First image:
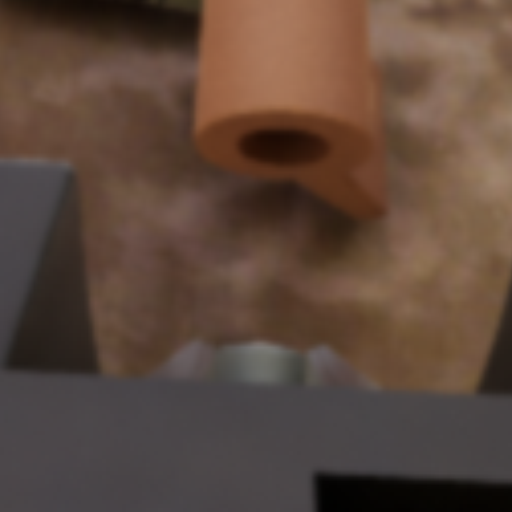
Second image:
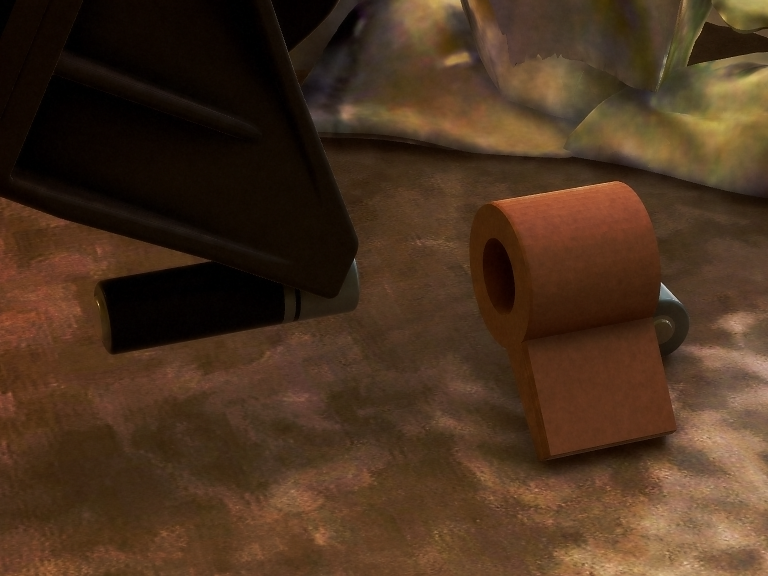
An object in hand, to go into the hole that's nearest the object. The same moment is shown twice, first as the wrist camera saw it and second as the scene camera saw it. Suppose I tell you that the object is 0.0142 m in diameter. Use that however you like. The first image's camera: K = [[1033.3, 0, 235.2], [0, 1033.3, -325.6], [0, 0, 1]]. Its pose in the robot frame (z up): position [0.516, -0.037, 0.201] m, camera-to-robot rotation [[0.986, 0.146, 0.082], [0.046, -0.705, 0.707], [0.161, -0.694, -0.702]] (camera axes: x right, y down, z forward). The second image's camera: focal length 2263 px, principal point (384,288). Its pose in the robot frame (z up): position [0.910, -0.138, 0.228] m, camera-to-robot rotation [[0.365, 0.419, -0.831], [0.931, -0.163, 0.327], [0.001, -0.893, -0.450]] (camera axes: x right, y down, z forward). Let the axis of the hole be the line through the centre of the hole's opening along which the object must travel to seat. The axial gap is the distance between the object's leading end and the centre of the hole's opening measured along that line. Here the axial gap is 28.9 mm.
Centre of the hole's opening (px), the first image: (283,147)
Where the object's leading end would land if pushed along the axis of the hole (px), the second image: (491,249)
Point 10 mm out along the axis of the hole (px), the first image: (282,213)
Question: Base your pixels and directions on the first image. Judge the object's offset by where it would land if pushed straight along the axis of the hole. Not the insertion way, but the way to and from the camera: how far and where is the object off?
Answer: 4.8 mm too close to the camera
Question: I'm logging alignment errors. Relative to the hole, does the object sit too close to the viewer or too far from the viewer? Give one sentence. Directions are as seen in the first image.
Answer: It sits too close to the viewer.
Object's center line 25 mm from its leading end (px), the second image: (229,296)
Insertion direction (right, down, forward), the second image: [0.93, -0.16, 0.33]
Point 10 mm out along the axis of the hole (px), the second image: (451,285)
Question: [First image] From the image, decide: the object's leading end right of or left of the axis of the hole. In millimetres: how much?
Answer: 2.9 mm left
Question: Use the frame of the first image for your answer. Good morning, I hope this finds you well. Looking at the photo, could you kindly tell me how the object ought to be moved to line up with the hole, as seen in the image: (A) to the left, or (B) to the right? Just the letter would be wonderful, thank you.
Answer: B
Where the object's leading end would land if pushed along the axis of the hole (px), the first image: (265,135)
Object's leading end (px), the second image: (353,273)
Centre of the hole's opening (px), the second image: (498,276)
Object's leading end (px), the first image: (260,346)
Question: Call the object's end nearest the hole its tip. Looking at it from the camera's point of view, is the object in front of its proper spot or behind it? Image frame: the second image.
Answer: behind
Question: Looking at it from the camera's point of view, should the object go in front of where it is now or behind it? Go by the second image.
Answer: front
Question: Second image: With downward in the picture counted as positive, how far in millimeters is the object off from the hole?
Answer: -5.4 mm
